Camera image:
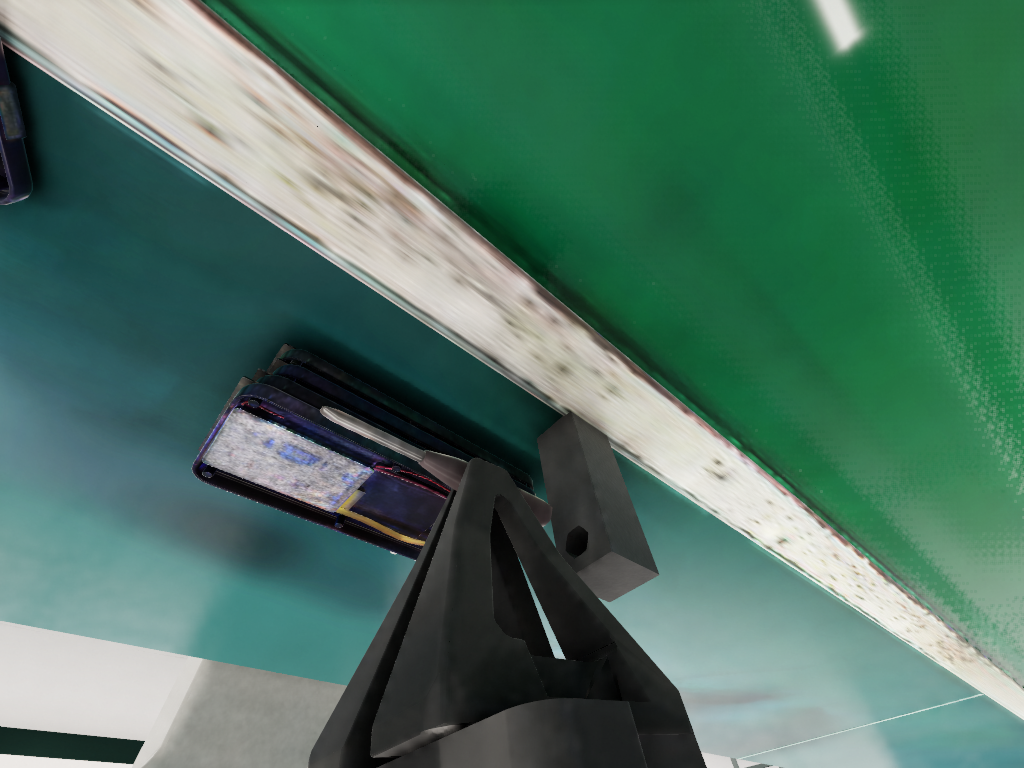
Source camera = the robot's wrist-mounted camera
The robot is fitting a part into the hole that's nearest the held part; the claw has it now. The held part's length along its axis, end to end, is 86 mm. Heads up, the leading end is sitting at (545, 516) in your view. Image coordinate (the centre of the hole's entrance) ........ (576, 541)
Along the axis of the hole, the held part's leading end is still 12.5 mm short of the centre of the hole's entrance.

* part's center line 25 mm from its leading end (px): (492, 490)
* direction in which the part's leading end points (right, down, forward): [0.76, 0.49, 0.43]
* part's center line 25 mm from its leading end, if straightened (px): (493, 490)
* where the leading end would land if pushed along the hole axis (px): (569, 527)
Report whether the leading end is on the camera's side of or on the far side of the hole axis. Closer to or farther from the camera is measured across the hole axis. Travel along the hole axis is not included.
far side
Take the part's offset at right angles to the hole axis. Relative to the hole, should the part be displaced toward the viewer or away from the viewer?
Toward the viewer
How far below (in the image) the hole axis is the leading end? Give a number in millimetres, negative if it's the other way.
-3
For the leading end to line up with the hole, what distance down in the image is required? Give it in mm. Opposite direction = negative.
+3
